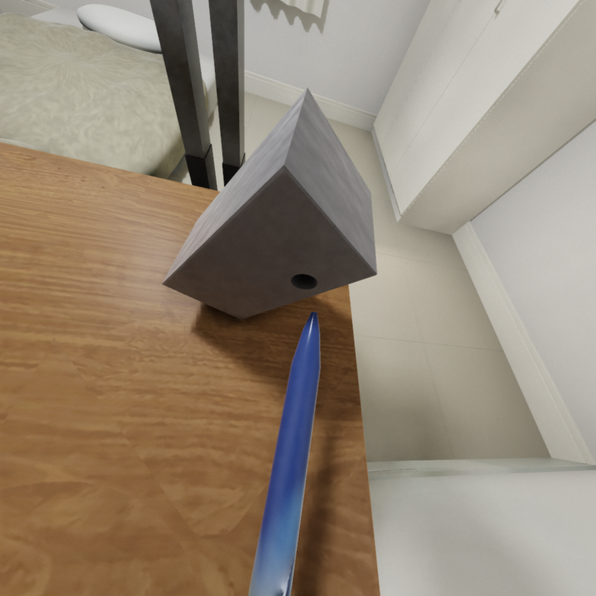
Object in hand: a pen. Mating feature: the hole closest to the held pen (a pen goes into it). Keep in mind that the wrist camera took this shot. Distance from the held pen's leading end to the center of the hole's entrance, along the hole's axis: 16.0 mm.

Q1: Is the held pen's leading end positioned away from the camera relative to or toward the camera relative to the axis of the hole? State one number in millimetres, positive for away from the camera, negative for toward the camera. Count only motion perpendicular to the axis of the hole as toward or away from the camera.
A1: -2.6

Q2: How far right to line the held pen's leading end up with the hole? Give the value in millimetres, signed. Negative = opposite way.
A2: -6.0

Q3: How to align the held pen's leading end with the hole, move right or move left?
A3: left

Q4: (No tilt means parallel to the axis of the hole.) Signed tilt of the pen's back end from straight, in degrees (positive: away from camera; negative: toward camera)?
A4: +12.9°

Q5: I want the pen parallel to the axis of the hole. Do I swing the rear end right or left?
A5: right

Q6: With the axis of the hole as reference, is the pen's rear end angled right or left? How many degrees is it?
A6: left, 2.7°
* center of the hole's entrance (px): [304, 282]
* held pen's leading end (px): [314, 312]
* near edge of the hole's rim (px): [304, 274]
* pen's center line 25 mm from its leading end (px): [304, 376]
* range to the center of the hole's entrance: 9.3 cm
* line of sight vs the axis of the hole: 56.2°
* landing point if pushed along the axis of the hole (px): [317, 280]
